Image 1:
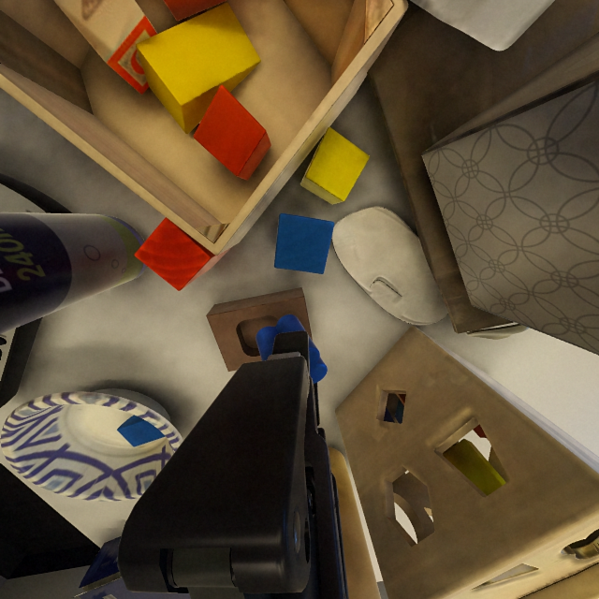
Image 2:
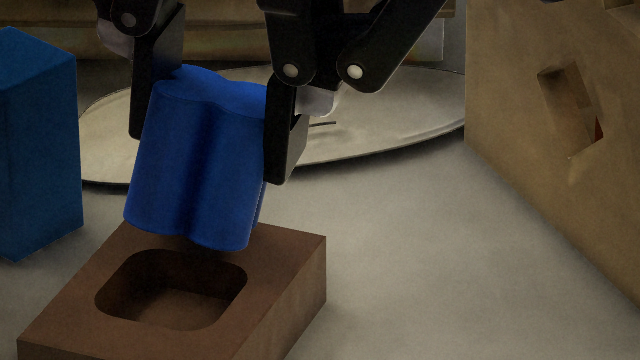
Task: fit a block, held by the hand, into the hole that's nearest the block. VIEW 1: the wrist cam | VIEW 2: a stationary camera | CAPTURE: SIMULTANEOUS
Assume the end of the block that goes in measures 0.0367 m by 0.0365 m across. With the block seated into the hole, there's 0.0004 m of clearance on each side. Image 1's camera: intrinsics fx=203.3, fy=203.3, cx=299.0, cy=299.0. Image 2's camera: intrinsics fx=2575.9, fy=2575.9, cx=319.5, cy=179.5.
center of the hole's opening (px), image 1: (261,336)
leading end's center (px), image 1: (282,337)
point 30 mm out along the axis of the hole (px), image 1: (257,359)
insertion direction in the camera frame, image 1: [-0.09, -0.37, 0.92]
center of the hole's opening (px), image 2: (171,288)
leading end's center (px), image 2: (190,221)
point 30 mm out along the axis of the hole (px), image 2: (167,197)
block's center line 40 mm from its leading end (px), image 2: (220,90)
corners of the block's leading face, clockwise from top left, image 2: (141,186), (261,217), (241,257), (116,224)
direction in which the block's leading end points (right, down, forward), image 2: [-0.22, 0.92, 0.31]
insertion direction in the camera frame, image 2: [0.01, 0.86, 0.50]
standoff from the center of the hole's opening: 11.2 mm
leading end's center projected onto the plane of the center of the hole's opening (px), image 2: (191,254)
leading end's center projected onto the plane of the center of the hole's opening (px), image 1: (281,330)
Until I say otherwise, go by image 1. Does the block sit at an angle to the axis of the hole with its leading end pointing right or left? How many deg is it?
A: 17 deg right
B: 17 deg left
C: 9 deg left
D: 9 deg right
B
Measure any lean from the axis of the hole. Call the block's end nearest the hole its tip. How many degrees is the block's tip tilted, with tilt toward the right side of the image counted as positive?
-17°
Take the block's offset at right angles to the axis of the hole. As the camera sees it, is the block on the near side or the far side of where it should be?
the near side
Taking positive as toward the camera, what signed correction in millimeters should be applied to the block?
-7.5 mm
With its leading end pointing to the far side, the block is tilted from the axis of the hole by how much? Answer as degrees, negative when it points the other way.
-4
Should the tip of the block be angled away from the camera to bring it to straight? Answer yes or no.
yes
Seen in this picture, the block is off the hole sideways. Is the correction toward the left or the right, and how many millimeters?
Toward the left, 17.3 mm
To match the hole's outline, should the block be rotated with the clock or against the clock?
with
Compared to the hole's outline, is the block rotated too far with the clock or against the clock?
against
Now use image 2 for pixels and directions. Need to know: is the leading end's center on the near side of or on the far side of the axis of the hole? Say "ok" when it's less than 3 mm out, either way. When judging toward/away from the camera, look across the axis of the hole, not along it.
far side
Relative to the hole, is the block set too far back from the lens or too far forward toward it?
Too far back from the lens, 17.8 mm.
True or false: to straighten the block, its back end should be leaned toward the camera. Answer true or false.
true
